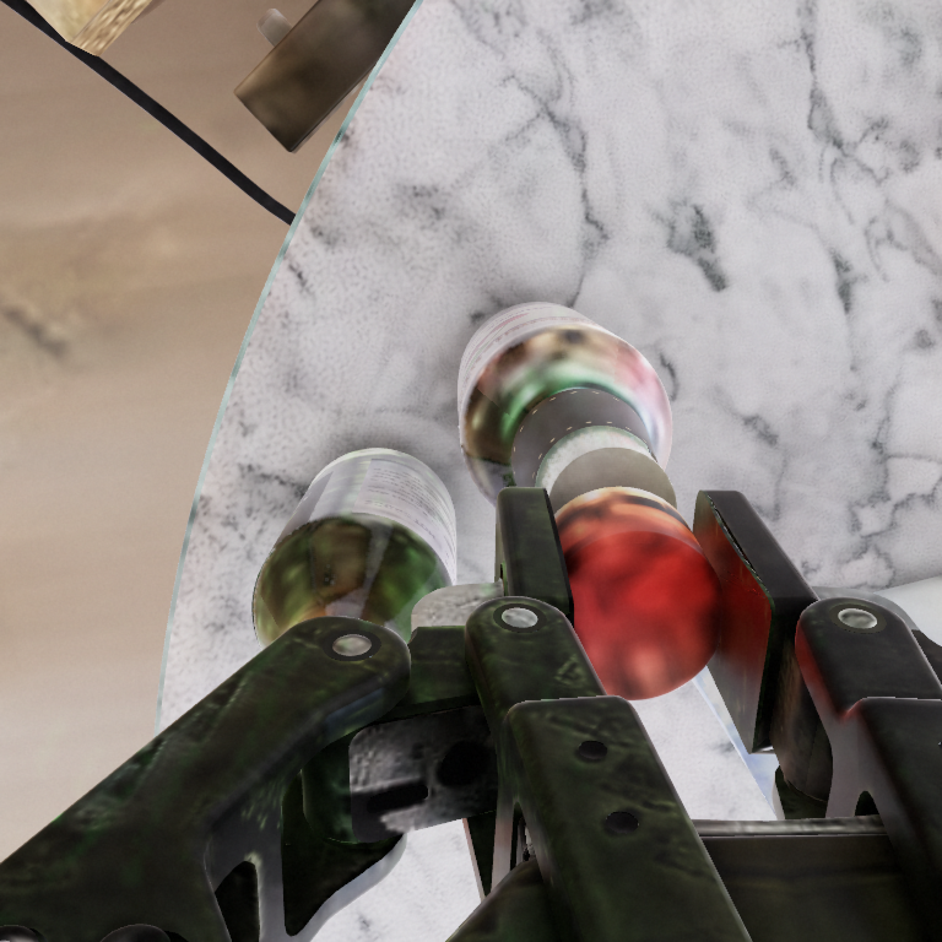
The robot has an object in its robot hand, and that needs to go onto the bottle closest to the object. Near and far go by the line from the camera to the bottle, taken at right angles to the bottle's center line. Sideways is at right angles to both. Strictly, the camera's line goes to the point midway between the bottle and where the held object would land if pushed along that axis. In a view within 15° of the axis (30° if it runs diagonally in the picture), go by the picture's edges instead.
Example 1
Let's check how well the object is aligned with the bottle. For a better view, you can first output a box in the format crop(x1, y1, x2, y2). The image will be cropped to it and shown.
crop(460, 370, 750, 660)
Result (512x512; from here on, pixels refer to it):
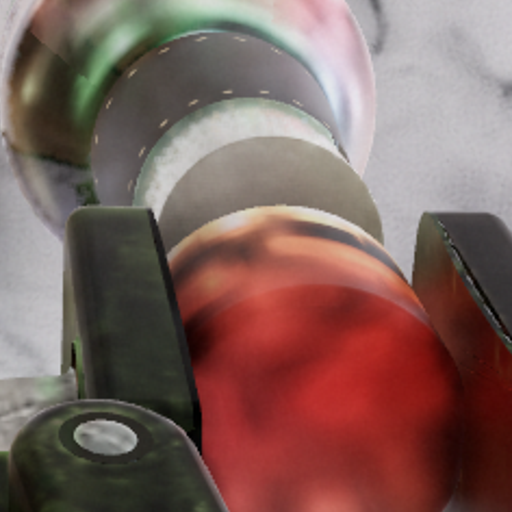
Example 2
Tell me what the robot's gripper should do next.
Tilt the object's rear end 4 deg closer to the camera, pivoting on its leading end. Shift the object 3.5 mm right and 3.9 mm closer to the camera. Then slide it straight on.
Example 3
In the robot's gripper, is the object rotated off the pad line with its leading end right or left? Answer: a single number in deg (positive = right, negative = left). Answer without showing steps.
+1
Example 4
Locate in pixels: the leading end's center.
[273, 344]
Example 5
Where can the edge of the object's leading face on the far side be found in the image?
[336, 462]
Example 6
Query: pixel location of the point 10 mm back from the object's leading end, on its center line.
[293, 387]
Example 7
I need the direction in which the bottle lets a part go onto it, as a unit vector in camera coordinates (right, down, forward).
[-0.01, -0.20, 0.98]
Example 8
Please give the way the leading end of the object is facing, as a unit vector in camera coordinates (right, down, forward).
[-0.04, -0.27, 0.96]
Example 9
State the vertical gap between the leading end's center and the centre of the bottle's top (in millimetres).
13.2
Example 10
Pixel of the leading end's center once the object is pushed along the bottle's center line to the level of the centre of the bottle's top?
[253, 303]
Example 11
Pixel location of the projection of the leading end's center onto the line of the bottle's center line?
[290, 286]
